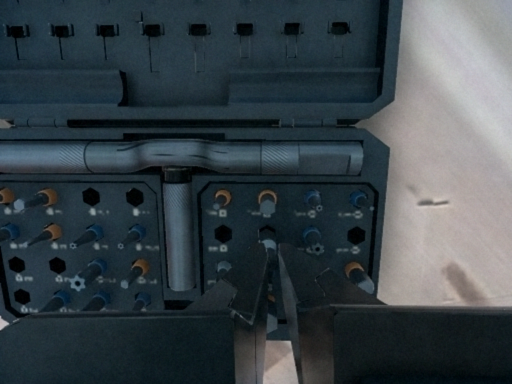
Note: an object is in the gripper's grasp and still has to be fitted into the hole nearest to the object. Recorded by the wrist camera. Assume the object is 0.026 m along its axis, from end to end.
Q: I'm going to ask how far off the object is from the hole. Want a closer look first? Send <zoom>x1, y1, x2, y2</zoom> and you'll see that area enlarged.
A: <zoom>220, 210, 320, 310</zoom>
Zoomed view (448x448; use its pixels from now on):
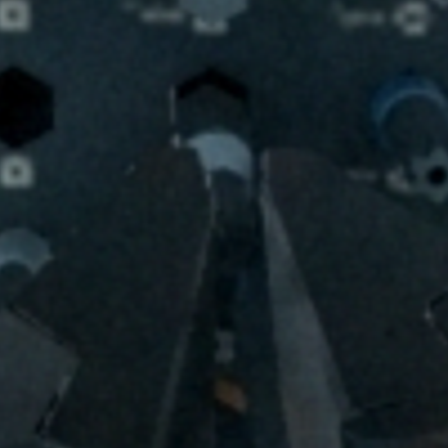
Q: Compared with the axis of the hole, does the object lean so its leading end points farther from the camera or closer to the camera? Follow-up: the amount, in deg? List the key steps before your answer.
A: If it were straight, the object would be seen about 20° from end-on
It's seen about 25° from end-on
Its rear end leans 25 - 20 = 5° farther from the camera, so its leading end points closer to the camera
So: 5° closer
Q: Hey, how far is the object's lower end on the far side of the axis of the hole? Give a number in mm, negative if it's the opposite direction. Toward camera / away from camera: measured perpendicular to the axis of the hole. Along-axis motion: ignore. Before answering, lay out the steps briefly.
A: Leading end at (207, 118), hole at (211, 110)
Gap along the axis ≈ 0.6 mm
Pushed straight in, it lands at (207, 115)
Its miss has a component of 5.8 px farther from the camera
Scale that way ≈ 10.51 px/mm
Offset = 5.8 / 10.51 = 0.6 mm
So: +0.6
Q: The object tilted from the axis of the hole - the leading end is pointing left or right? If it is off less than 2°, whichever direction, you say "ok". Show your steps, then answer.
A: Leading end at (207, 118)
20 mm back along its center line: (225, 228)
If it were straight, that would be at (207, 208)
The difference has a component of 18.0 px right
At about 13.27 px/mm, that's 18.0 / 13.27 = 1.4 mm
Its rear end leans asin(1.4 / 20) = 4° that way, so its leading end points left
So: left
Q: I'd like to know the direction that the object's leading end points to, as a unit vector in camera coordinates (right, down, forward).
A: [-0.03, -0.27, 0.96]
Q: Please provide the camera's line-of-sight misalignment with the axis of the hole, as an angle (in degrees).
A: 19
